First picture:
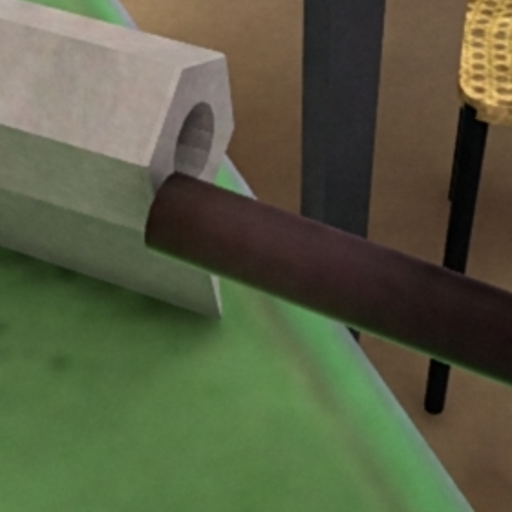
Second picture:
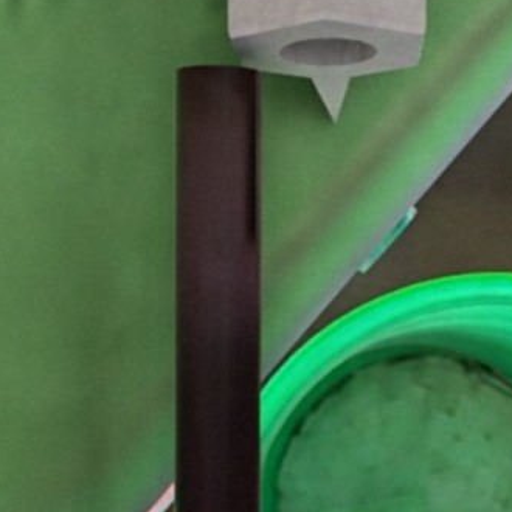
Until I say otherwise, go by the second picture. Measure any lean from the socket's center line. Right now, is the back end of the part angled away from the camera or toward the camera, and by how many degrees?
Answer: Away from the camera, 5 degrees
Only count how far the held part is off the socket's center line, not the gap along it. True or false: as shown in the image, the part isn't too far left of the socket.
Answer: False
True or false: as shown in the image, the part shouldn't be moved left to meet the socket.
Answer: True
